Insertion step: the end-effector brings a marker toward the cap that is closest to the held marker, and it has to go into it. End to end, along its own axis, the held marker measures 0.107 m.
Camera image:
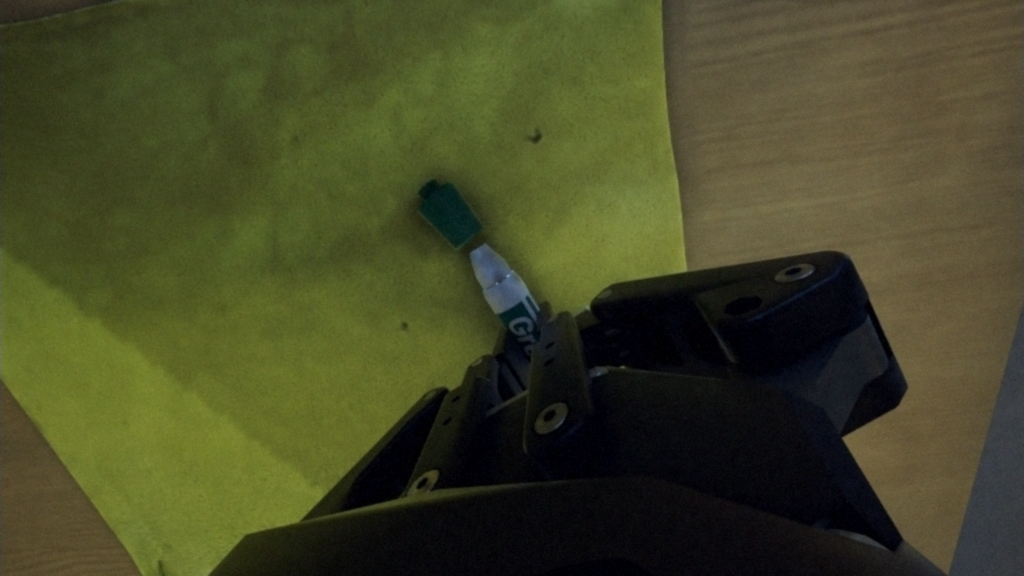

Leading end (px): (477, 248)
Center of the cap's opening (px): (470, 239)
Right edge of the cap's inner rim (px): (483, 228)
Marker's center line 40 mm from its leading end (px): (526, 324)
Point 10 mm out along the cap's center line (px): (485, 256)
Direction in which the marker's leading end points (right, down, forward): [-0.53, -0.83, -0.17]
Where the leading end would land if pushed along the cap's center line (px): (469, 239)
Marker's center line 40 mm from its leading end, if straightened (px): (535, 317)

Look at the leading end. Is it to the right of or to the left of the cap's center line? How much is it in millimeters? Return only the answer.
0 mm

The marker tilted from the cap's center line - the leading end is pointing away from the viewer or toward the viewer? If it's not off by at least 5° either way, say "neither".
neither
